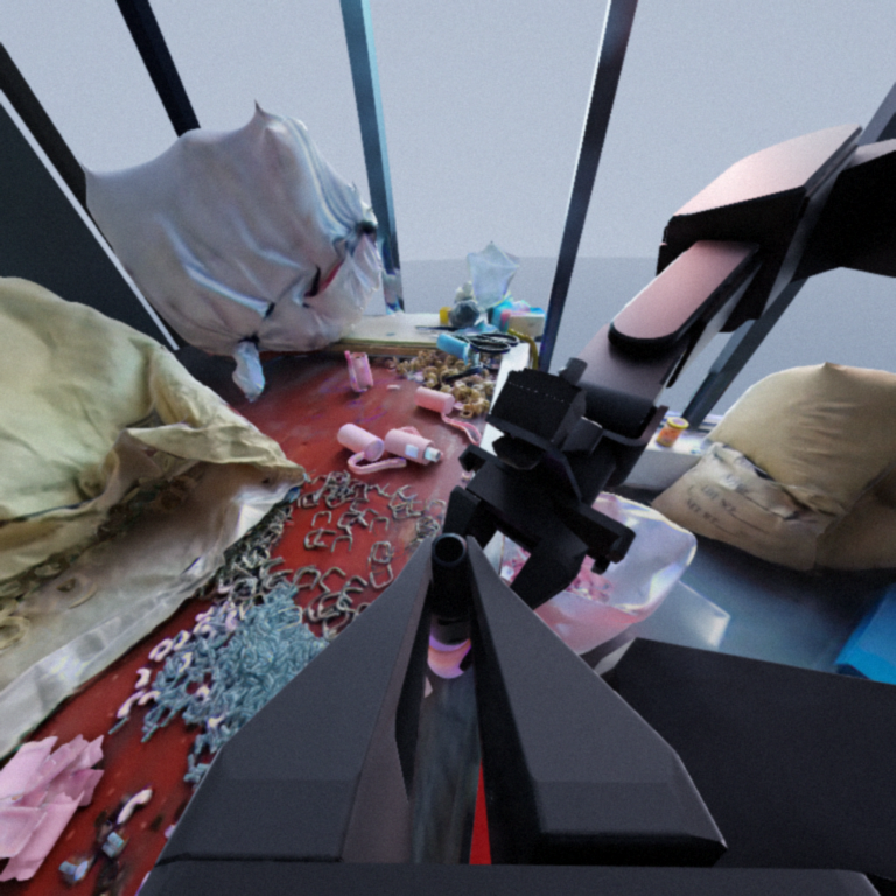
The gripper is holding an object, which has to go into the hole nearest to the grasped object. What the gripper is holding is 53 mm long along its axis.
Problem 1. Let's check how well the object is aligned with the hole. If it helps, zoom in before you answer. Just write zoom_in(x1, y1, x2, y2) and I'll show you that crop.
zoom_in(360, 510, 550, 700)
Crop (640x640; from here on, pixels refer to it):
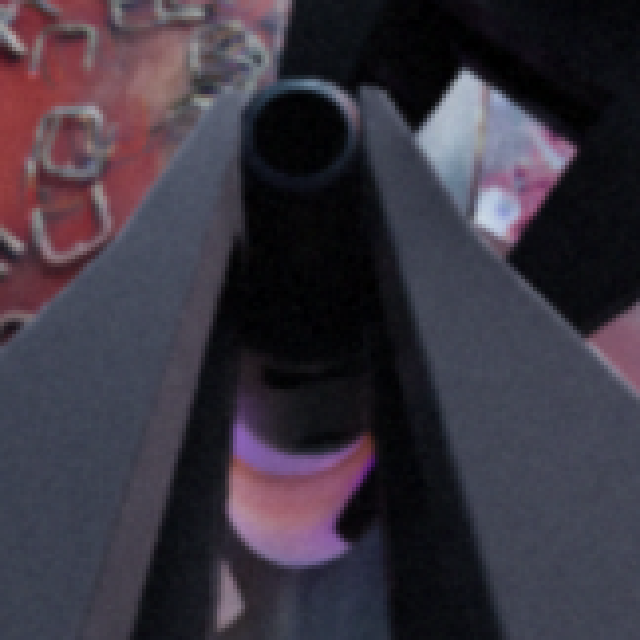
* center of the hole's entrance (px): (290, 359)
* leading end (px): (306, 344)
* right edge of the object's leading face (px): (402, 335)
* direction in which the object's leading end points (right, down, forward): [0.02, 0.81, 0.59]
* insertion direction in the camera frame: [0.03, 0.76, 0.65]
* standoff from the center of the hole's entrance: 0.84 cm
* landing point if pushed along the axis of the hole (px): (307, 363)
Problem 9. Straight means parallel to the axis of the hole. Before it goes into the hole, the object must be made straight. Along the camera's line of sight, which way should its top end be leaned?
Toward the camera
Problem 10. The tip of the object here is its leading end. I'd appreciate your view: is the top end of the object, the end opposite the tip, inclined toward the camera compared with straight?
No
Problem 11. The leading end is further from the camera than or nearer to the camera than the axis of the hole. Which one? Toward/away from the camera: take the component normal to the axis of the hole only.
nearer
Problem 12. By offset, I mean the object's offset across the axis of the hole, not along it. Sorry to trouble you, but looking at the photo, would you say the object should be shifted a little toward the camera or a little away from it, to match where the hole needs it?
away
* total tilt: 4 degrees
